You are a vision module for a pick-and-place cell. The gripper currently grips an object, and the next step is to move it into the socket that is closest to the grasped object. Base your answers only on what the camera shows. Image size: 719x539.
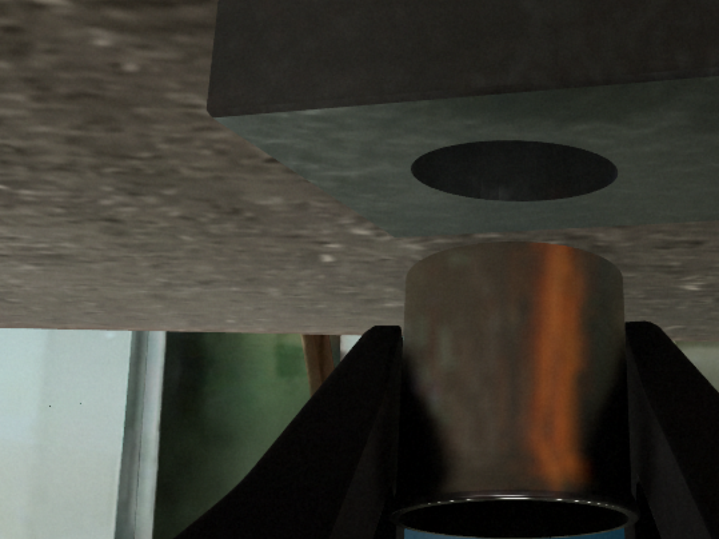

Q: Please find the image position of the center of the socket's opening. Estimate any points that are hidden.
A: (514, 173)

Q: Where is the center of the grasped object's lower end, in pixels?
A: (514, 280)

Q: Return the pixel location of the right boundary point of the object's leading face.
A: (622, 280)

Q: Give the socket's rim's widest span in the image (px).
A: 207 px

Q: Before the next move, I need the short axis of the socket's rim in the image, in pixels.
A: 61 px

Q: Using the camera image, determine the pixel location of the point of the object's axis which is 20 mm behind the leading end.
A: (514, 515)

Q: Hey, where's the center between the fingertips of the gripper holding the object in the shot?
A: (512, 373)

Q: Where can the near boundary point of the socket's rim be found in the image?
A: (515, 140)

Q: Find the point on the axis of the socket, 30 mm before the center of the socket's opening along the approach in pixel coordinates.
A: (508, 479)

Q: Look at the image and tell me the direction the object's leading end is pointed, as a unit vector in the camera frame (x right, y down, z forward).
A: [0.00, -0.89, 0.45]

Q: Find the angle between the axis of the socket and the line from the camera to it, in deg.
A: 73°

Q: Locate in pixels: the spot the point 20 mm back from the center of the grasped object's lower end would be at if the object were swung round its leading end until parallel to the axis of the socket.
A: (509, 518)

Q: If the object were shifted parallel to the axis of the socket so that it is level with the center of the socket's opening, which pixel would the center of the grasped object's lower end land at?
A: (517, 132)

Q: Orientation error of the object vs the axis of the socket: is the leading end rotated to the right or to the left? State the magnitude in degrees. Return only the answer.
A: Left, 1°

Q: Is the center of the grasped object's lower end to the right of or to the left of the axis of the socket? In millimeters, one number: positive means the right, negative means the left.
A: 0.2

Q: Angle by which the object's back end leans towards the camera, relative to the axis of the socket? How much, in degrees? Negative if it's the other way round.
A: 8

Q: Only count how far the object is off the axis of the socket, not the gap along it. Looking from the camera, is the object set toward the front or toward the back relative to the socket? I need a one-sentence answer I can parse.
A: It is set toward the front.

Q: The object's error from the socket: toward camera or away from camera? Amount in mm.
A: Toward camera, 12.9 mm.
